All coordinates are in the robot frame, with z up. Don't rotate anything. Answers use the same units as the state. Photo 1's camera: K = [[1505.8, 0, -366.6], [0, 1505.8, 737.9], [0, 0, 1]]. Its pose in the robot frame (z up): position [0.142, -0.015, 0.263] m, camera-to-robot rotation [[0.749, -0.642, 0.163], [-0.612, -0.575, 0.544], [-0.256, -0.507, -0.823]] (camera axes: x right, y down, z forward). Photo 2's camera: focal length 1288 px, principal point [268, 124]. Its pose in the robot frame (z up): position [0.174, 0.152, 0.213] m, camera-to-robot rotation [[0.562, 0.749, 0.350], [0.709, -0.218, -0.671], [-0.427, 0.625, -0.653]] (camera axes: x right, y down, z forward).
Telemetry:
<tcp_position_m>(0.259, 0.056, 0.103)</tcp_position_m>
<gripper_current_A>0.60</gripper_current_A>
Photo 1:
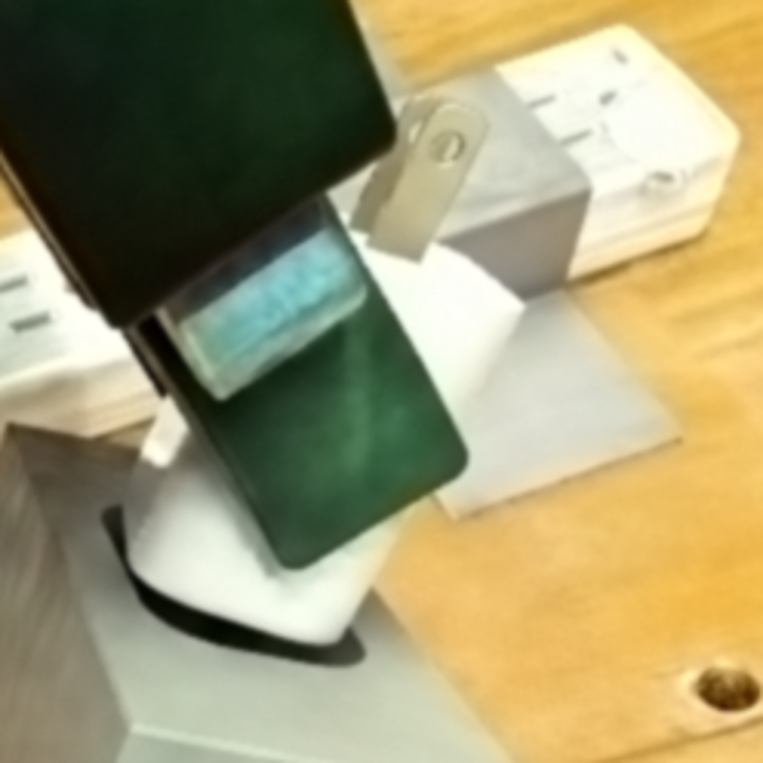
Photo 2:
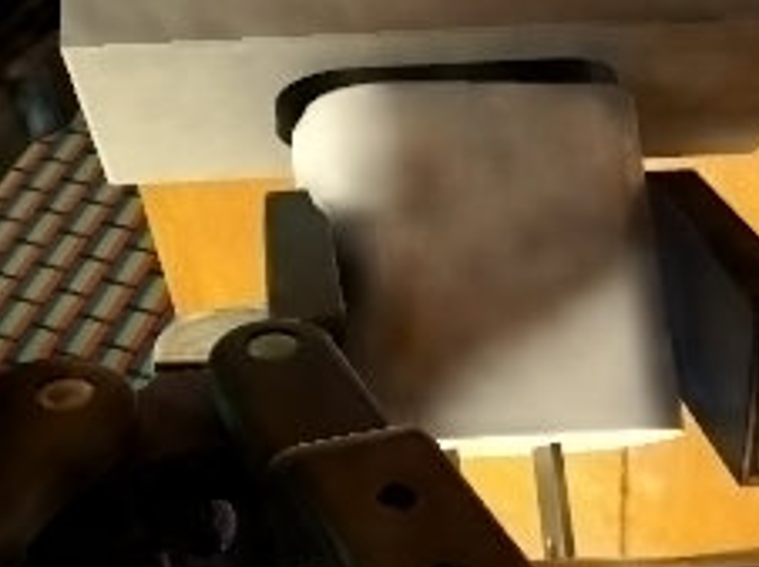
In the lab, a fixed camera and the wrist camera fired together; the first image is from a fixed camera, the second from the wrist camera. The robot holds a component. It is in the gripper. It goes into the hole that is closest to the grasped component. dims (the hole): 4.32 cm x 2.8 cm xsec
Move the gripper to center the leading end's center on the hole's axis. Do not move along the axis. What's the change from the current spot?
(-0.001, -0.002, 0.001)
